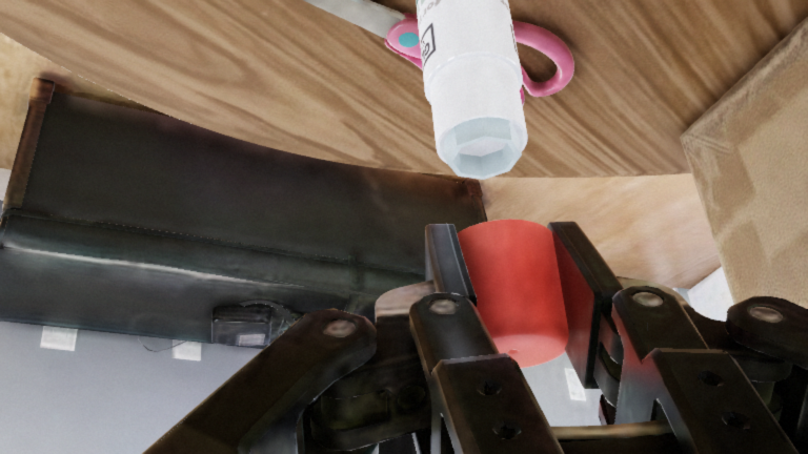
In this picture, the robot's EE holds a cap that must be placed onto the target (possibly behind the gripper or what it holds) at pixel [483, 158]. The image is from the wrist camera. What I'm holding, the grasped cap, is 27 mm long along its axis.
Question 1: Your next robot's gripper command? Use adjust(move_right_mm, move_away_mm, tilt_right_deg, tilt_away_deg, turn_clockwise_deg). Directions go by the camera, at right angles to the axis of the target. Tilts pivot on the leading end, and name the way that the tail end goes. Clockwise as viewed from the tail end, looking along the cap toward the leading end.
adjust(-0.6, -2.0, 1, 0, 0)
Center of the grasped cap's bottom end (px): (499, 246)
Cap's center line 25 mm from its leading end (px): (512, 346)
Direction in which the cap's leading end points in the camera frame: [-0.05, -0.87, 0.50]
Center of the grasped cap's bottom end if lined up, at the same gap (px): (495, 243)
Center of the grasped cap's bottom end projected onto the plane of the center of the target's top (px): (487, 162)
